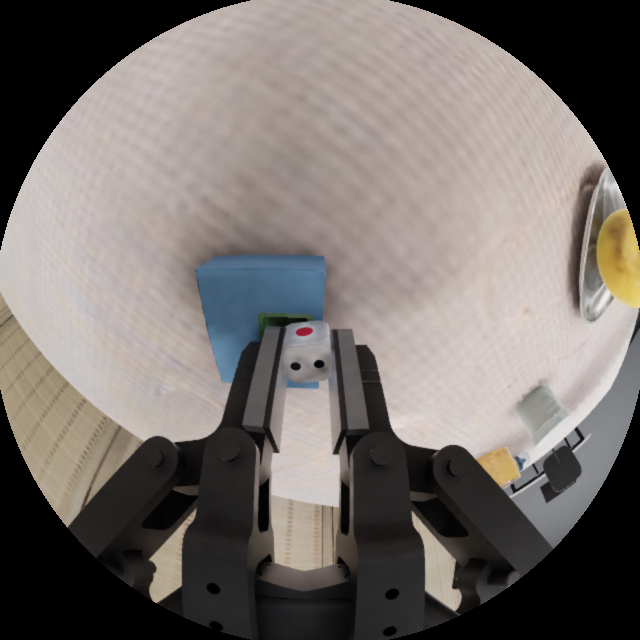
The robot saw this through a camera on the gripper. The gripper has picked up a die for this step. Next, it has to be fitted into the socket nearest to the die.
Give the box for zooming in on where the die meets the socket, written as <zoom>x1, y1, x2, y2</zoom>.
<zoom>230, 270, 380, 420</zoom>
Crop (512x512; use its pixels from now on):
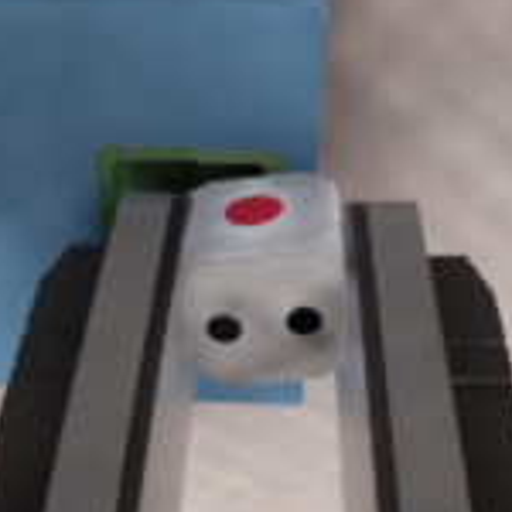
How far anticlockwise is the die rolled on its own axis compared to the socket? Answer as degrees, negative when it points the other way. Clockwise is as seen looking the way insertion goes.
9
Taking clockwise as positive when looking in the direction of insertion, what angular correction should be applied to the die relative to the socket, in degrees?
9°
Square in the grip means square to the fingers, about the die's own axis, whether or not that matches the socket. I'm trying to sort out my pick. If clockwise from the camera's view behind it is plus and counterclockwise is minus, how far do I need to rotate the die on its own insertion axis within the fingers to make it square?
9°
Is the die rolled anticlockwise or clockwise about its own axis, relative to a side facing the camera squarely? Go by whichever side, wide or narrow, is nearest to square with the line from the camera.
anticlockwise
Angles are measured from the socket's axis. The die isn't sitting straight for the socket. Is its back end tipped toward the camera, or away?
Toward
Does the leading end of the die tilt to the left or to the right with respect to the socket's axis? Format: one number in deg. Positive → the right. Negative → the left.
-1
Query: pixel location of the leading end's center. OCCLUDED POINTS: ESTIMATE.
(266, 238)
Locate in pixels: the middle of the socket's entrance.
(190, 227)
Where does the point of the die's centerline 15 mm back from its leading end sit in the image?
(264, 323)
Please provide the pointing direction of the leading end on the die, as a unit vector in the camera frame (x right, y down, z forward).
[-0.03, -0.46, 0.89]
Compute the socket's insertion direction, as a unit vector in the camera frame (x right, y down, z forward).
[-0.01, -0.51, 0.86]
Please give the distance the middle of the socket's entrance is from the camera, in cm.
8.7 cm
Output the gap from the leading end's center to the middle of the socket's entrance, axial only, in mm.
2 mm
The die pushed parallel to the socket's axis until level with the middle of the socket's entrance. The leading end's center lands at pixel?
(266, 229)
